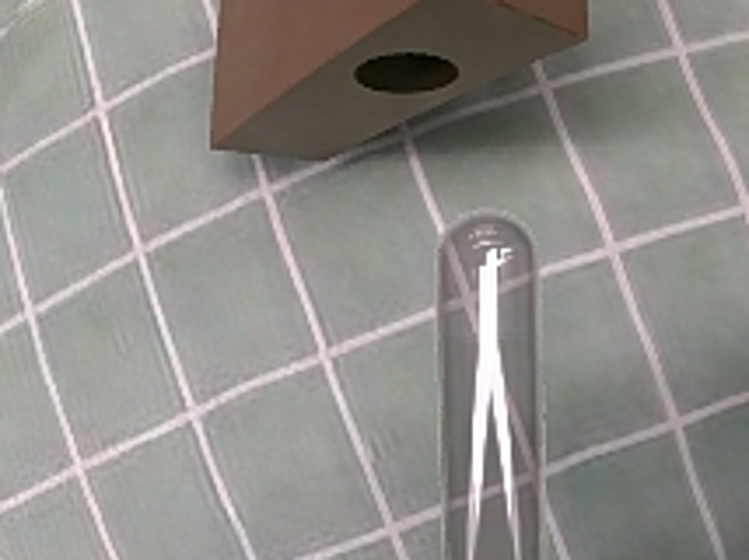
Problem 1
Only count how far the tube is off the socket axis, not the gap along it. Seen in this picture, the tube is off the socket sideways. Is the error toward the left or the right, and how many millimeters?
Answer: Toward the right, 14.6 mm
